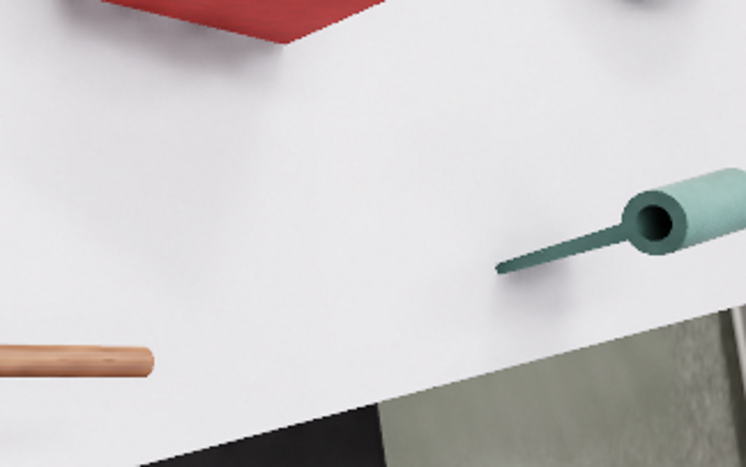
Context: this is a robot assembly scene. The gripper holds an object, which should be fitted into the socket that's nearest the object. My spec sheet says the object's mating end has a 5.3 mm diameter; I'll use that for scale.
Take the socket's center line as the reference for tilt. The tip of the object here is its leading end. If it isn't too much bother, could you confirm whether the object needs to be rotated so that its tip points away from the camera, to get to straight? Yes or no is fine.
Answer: Yes
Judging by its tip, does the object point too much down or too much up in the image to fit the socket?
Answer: down
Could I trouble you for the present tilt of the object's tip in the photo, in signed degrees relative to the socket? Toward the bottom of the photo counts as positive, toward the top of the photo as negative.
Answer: +15.3°
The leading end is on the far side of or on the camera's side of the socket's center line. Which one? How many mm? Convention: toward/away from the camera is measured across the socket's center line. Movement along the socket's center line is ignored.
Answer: camera's side, 5.5 mm
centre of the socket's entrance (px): [653, 223]
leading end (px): [148, 361]
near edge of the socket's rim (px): [671, 218]
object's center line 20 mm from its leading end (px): [35, 360]
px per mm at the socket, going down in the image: 4.6
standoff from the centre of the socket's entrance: 155.0 mm
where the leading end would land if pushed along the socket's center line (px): [674, 205]
